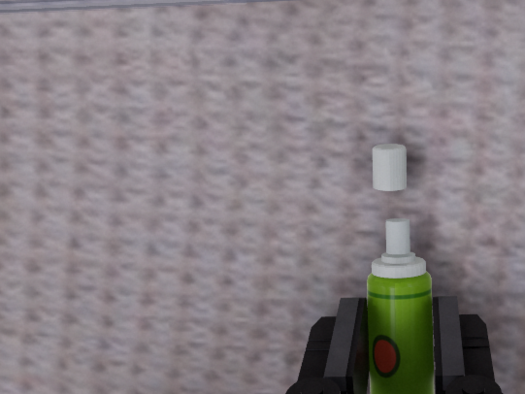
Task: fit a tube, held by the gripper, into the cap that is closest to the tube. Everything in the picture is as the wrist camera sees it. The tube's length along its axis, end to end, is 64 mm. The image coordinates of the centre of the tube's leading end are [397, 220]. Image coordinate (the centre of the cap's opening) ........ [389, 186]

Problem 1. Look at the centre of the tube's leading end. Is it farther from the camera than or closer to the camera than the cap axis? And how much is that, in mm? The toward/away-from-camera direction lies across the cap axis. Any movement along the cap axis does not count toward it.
5 mm closer
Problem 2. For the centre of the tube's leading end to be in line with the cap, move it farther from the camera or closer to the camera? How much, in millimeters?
5 mm farther
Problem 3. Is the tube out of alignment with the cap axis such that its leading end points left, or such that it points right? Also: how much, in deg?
1° left
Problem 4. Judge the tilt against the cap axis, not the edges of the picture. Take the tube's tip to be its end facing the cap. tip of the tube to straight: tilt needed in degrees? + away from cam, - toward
-7°
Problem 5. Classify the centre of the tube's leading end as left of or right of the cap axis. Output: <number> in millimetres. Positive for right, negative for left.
+2
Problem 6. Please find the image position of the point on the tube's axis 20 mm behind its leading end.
[399, 293]
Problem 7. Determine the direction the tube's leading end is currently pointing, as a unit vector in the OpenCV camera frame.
[-0.03, -1.00, -0.07]
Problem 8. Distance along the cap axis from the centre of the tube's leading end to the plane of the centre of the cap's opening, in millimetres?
8 mm
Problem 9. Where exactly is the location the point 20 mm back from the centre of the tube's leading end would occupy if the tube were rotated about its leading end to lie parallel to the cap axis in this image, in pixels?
[398, 290]
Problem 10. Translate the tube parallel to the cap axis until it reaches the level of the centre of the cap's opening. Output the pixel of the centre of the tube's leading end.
[397, 190]
